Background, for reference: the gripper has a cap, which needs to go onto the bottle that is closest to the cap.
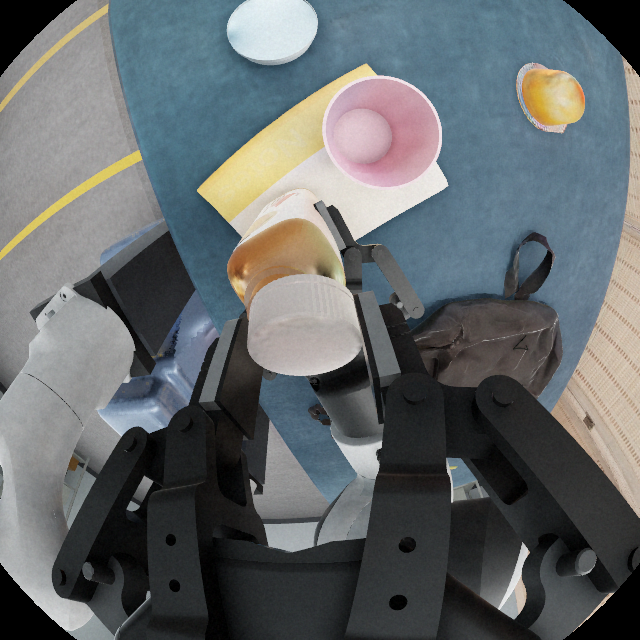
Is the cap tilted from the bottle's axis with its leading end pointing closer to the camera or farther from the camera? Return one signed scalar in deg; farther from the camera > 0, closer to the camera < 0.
-17.3
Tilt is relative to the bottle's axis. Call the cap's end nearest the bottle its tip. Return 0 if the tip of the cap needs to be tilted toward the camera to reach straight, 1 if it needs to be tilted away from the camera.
1
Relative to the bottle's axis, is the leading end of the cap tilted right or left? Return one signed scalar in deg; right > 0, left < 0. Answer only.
-4.9
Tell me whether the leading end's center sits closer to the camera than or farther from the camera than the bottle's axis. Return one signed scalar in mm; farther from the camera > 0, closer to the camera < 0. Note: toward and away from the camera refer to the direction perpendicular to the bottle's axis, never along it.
-15.3
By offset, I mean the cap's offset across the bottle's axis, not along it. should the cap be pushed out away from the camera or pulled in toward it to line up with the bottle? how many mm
pushed out away from the camera, 15.3 mm
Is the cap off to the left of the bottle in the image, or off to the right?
It's off to the right.
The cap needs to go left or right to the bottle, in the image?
Left
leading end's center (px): [303, 312]
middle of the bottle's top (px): [280, 315]
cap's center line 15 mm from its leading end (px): [305, 346]
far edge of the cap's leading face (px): [298, 340]
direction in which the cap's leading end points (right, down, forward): [-0.09, -0.80, 0.60]
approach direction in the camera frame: [-0.04, -0.58, 0.82]
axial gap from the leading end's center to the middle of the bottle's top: 18.6 mm
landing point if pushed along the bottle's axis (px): [303, 287]
